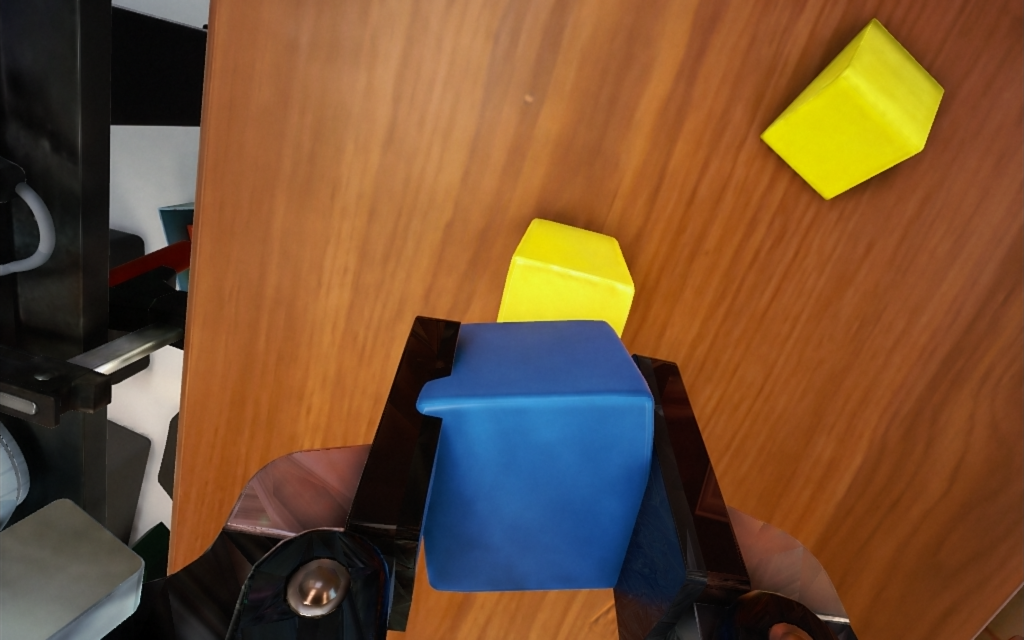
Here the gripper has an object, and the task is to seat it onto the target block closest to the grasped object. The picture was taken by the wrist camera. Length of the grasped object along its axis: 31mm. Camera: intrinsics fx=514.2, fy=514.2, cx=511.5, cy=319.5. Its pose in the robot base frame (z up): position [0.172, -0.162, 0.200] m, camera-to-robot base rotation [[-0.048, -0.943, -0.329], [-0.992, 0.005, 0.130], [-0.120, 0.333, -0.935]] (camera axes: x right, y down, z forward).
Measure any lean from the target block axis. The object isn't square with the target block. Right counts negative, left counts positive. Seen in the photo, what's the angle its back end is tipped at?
-7°
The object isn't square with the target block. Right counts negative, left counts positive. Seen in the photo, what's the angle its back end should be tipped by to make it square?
7°
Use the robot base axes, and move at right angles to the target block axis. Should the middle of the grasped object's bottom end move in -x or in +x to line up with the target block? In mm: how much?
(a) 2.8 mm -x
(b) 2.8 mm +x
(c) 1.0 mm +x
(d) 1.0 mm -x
b
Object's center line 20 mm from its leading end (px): (530, 456)
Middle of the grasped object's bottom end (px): (526, 396)
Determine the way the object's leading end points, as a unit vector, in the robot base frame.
[-0.02, 0.13, -0.99]
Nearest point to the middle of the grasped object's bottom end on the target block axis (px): (552, 383)
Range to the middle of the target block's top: 12.0 cm
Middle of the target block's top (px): (558, 330)
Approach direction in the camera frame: [0.12, -0.33, 0.94]
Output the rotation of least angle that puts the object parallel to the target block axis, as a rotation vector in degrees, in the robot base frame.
[-8, -1, 0]
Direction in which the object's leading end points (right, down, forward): [-0.01, -0.31, 0.95]
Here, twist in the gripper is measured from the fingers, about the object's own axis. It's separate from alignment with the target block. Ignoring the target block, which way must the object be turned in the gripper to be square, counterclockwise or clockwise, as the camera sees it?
It must be turned clockwise in the gripper.
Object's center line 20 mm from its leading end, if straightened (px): (513, 459)
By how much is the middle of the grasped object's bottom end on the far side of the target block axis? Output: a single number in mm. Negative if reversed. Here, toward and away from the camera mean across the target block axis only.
+3.6
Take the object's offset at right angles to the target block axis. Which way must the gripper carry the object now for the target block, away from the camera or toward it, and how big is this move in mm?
Toward the camera, 3.6 mm.
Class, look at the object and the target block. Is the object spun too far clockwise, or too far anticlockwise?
anticlockwise
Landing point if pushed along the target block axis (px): (537, 341)
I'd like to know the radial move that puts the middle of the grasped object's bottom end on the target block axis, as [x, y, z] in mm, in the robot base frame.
[2.8, -5.0, 0.0]
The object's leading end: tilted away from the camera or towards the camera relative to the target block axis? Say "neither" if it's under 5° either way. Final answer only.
neither
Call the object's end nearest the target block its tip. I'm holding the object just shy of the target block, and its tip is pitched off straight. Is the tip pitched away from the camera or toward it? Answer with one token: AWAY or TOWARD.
AWAY
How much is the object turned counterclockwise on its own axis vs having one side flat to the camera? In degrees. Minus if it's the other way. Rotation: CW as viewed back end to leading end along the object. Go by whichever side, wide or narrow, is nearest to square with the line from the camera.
-4
